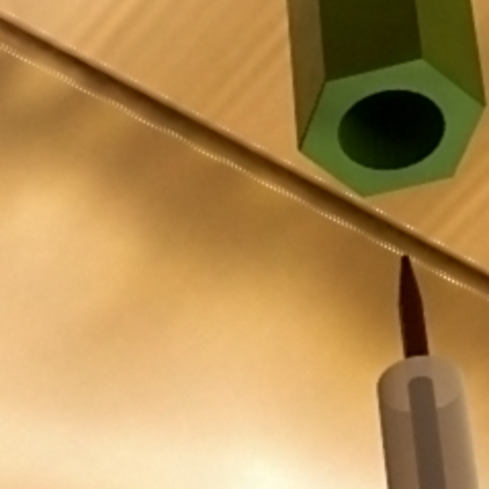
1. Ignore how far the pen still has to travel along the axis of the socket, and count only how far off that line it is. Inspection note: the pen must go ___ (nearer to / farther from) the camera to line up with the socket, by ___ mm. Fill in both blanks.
Nearer to, 3 mm

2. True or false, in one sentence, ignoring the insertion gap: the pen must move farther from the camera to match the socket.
False, it must not move farther from the camera.

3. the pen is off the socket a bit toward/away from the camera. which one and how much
away, 3 mm
